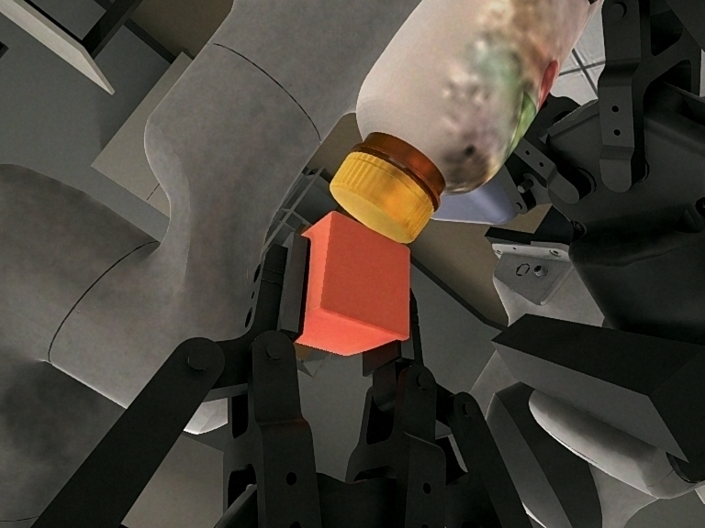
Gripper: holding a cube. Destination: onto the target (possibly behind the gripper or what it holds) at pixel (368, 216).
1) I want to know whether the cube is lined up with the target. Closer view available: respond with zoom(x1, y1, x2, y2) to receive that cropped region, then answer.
zoom(230, 190, 500, 460)
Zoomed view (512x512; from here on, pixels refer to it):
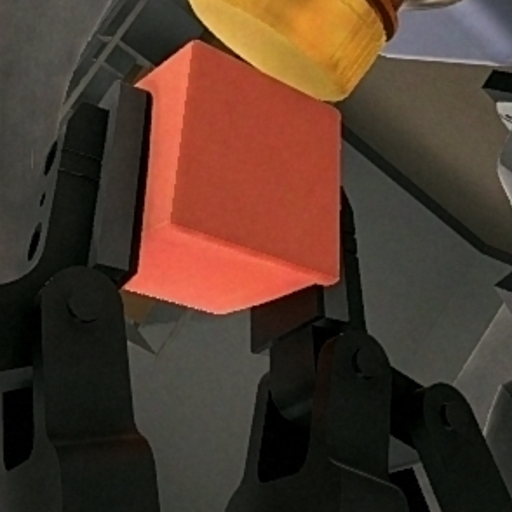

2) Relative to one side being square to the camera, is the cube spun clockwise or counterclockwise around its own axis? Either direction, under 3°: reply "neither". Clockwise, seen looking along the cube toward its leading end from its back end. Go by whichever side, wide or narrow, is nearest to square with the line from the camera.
Clockwise

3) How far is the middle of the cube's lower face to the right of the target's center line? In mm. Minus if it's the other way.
-0.6

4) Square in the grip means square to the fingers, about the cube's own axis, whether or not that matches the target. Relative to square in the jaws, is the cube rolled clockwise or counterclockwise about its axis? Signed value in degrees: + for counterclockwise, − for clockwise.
-8

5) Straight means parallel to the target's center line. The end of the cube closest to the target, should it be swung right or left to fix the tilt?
It should be swung right.

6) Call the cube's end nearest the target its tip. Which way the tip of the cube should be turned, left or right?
It should be turned to the right.

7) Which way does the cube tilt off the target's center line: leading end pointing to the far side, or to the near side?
Far side

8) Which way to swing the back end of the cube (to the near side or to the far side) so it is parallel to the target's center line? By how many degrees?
Far side, 27°

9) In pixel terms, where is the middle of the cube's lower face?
[217, 110]

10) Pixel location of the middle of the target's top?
[262, 50]

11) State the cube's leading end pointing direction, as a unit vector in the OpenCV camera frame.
[0.08, -0.88, 0.47]

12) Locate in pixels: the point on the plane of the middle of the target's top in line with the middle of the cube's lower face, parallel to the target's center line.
[259, 49]

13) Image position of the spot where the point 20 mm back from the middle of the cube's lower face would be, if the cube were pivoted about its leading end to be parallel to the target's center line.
[159, 192]
